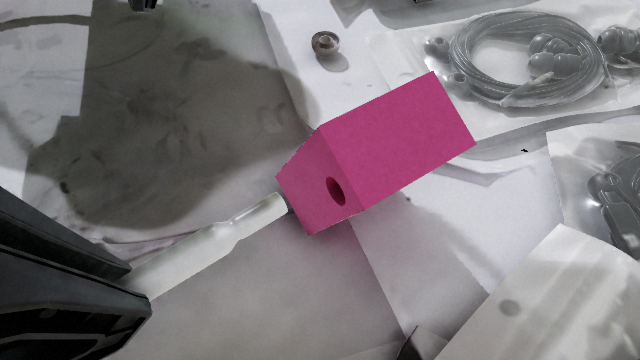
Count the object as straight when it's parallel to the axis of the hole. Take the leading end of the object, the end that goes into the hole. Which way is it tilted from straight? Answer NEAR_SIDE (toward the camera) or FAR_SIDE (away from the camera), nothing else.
NEAR_SIDE
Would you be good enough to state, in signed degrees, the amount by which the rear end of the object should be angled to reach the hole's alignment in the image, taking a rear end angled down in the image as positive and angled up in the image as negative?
-2°
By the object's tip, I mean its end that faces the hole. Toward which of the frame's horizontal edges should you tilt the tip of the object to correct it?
Toward the bottom edge
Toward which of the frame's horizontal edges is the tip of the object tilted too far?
Toward the top edge
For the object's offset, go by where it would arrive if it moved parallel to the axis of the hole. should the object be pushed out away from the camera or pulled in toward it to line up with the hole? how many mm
pushed out away from the camera, 8 mm
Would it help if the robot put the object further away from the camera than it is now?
Yes
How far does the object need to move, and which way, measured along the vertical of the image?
4 mm toward the bottom
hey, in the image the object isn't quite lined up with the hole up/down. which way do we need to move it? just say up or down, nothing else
down
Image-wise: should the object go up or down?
Down
